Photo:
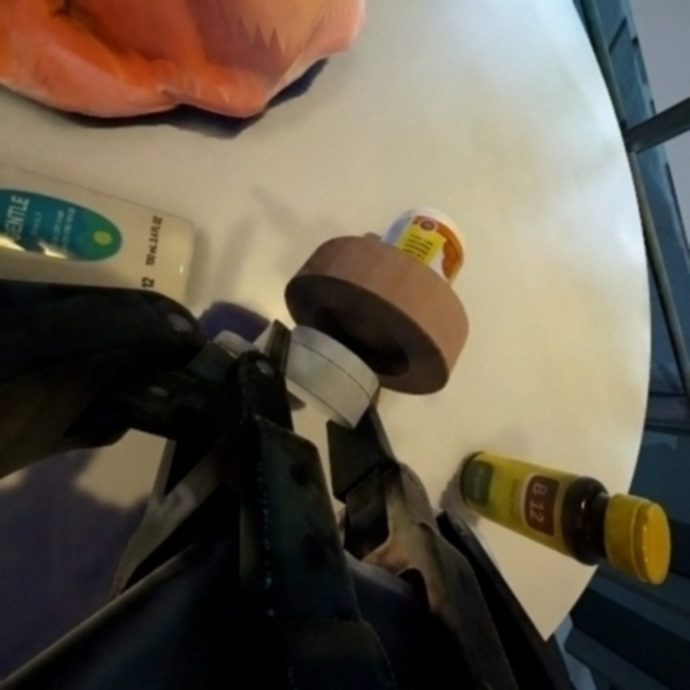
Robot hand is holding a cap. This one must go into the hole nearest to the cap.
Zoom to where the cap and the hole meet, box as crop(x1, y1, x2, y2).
crop(270, 200, 450, 380)
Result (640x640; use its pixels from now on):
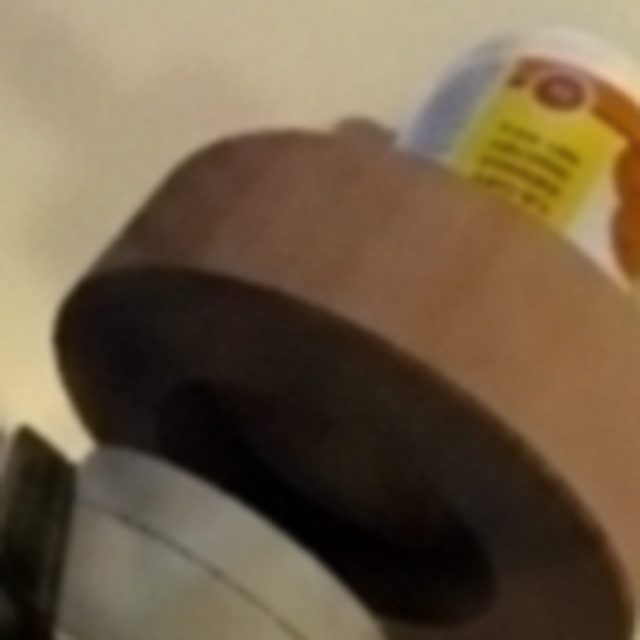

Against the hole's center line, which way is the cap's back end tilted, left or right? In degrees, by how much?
2° left

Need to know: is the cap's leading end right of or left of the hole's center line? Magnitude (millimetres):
4.9 mm left

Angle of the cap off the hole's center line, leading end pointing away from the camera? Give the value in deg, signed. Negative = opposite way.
-4

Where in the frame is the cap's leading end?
[231, 564]

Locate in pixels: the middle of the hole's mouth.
[317, 514]

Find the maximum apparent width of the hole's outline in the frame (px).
389

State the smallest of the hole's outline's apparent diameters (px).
158

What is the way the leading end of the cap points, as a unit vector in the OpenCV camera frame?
[0.54, -0.78, 0.31]

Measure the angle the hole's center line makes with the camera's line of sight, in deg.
66

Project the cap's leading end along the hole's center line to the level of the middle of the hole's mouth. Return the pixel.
[285, 481]
